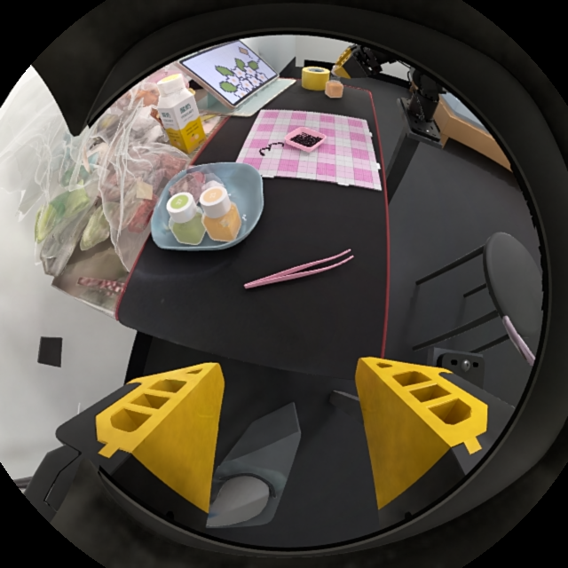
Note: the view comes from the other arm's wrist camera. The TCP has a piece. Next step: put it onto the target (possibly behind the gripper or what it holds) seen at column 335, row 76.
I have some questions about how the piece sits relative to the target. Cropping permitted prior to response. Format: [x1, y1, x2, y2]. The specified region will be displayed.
[290, 20, 390, 120]
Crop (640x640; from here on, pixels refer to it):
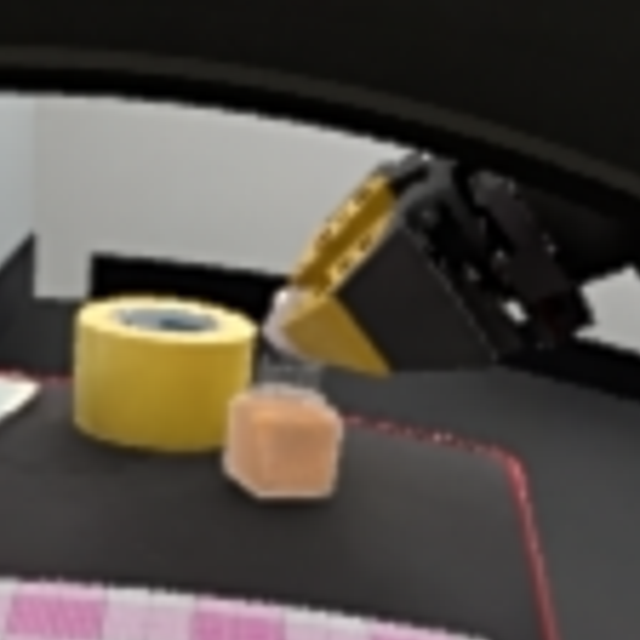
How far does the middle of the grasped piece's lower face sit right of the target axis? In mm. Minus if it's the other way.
3.0
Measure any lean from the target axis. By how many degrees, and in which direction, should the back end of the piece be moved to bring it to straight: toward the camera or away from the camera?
8°, away from the camera
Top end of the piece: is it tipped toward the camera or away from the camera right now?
toward
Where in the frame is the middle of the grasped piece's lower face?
[302, 344]
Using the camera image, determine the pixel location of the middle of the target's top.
[291, 361]
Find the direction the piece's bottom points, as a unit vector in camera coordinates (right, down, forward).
[-0.18, 0.20, 0.96]
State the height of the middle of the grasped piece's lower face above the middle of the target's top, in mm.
6.5 mm
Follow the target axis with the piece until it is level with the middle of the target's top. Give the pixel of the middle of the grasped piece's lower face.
[300, 360]
